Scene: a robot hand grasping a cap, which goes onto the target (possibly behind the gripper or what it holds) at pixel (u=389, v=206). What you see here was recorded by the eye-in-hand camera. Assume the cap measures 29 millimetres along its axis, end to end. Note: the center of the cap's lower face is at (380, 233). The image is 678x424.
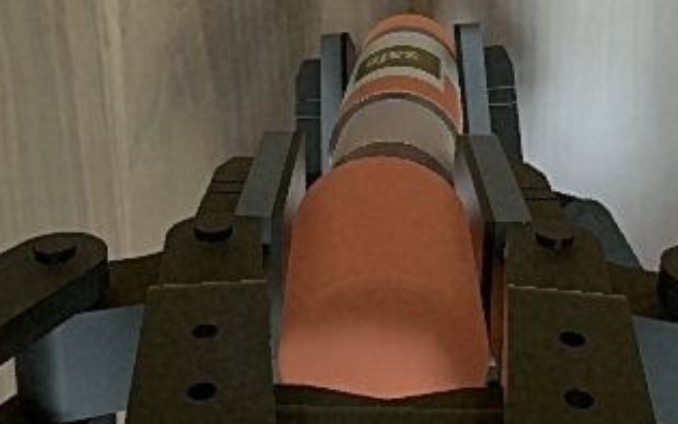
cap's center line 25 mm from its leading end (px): (383, 345)
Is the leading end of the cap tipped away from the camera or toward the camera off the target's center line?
toward
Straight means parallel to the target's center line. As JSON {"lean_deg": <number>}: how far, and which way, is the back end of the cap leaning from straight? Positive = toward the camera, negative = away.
{"lean_deg": -8}
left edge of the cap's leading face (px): (293, 225)
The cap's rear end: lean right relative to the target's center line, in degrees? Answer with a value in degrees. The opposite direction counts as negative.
5
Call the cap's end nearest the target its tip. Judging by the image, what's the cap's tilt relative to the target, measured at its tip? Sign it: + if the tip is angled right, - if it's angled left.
-5°
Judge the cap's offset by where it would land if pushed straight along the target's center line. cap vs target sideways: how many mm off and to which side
1 mm, left
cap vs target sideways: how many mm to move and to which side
1 mm, right
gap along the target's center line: 17 mm
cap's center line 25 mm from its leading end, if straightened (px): (368, 320)
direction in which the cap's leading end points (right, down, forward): [0.00, -0.37, 0.93]
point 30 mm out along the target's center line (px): (377, 293)
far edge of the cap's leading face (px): (369, 304)
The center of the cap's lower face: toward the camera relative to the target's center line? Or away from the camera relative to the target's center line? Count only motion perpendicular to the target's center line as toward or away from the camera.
toward
